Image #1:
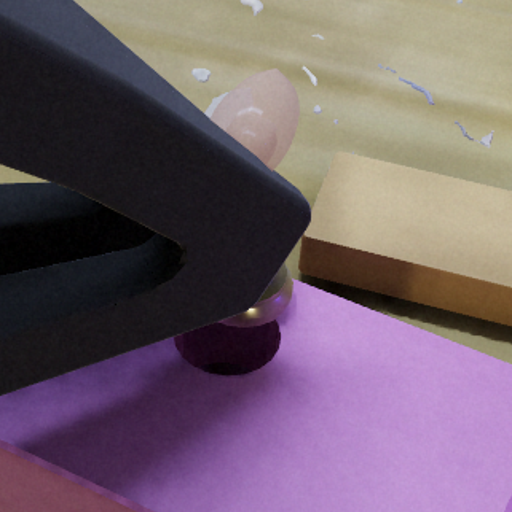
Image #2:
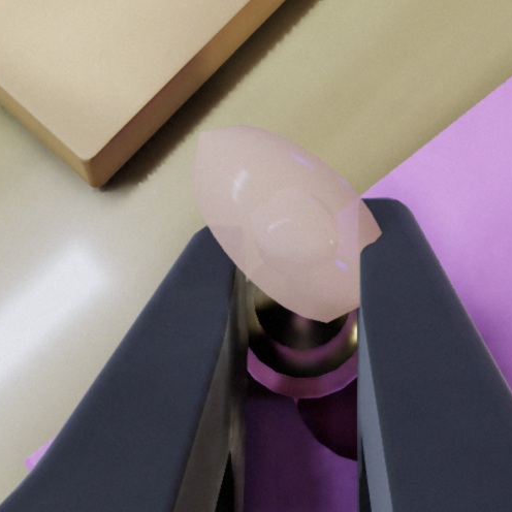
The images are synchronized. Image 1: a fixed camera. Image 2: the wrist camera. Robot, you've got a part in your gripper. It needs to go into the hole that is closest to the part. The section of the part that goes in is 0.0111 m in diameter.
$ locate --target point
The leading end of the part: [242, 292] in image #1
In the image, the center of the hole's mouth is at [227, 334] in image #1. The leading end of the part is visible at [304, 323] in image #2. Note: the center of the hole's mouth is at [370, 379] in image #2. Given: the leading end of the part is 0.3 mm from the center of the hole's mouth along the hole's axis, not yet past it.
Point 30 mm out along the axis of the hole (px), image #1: [240, 119]
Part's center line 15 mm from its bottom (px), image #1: [247, 194]
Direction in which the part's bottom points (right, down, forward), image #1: [-0.02, 0.68, 0.73]
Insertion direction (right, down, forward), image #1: [-0.03, 0.69, 0.73]
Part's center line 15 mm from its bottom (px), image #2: [298, 266]
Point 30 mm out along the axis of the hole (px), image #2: [375, 251]
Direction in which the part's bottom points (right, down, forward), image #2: [0.06, 0.52, 0.85]
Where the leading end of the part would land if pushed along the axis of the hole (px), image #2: [304, 324]
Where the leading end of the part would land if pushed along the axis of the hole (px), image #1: [242, 294]
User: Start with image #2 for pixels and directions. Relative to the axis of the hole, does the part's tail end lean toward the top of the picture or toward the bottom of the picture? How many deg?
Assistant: 1 deg down
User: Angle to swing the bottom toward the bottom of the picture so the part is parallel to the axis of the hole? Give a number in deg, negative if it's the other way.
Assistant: 1
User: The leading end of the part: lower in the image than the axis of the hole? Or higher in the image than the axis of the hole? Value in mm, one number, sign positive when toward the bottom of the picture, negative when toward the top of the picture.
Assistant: -4.2
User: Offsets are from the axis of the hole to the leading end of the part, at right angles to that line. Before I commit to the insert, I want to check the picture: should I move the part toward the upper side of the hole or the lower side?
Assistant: Move it toward the lower side in the picture.
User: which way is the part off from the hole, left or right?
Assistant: left
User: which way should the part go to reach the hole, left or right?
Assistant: right
